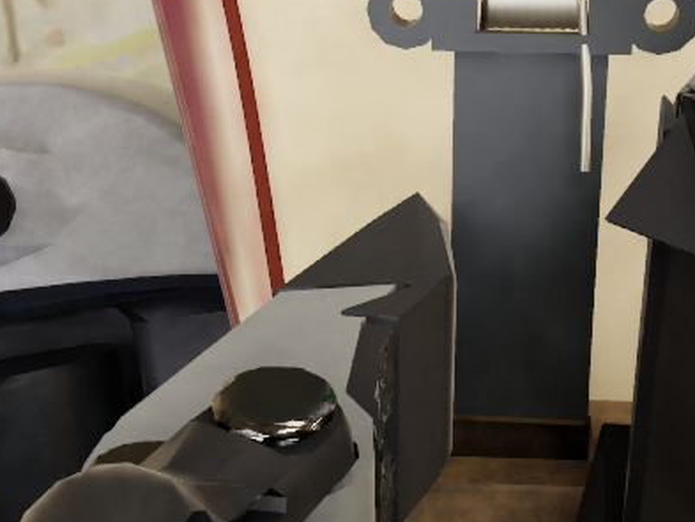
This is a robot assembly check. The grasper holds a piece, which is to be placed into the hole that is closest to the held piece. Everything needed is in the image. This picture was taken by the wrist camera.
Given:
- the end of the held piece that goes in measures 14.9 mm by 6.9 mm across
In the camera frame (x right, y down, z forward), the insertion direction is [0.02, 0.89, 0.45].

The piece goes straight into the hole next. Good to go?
Not yet. Swing the piece's rear end 5.3° toward the viewer, pivoting on its leading end. Then guide it straight in.

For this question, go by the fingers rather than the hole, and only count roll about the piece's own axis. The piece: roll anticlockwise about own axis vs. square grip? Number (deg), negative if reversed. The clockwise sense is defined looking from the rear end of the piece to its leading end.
-1.3
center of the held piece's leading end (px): (517, 415)
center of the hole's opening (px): (514, 435)
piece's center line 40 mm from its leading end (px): (531, 51)
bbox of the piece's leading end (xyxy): [447, 398, 587, 433]
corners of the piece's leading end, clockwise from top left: (452, 398), (585, 404), (587, 433), (447, 426)
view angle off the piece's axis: 63.1°
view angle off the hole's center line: 56.9°
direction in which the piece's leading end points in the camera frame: [0.00, 0.93, 0.37]
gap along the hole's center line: 3 mm
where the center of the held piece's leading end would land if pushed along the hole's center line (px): (517, 436)
